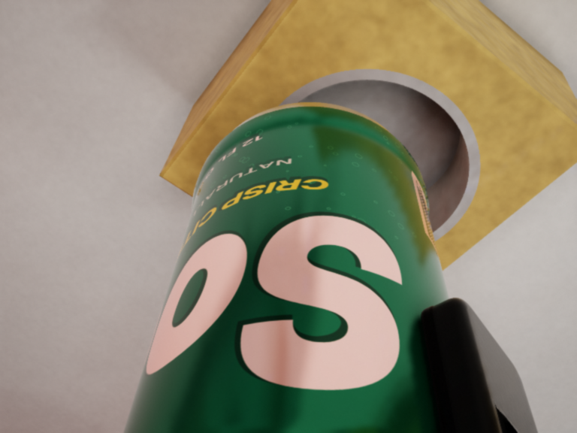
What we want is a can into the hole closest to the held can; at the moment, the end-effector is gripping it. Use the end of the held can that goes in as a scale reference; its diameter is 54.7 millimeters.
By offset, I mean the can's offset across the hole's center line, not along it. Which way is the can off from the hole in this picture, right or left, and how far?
Left, 13.6 mm

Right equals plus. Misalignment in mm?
-13.6 mm

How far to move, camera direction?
6.6 mm away from the camera.

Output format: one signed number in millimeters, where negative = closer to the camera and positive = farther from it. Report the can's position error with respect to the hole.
-6.6

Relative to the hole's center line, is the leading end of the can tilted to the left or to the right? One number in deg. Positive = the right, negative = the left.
-4

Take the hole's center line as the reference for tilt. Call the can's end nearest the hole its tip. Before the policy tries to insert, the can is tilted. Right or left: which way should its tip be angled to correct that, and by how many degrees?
Right, 4 degrees

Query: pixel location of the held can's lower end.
(310, 196)

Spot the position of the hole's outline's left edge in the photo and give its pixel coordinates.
(264, 165)

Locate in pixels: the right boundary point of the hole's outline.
(467, 181)

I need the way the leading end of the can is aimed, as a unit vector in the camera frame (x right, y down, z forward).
[0.04, -0.58, 0.81]

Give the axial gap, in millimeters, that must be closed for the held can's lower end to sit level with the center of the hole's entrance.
23.2 mm

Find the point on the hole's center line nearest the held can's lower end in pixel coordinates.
(363, 223)

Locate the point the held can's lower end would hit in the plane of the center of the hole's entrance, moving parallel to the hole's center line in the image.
(317, 148)
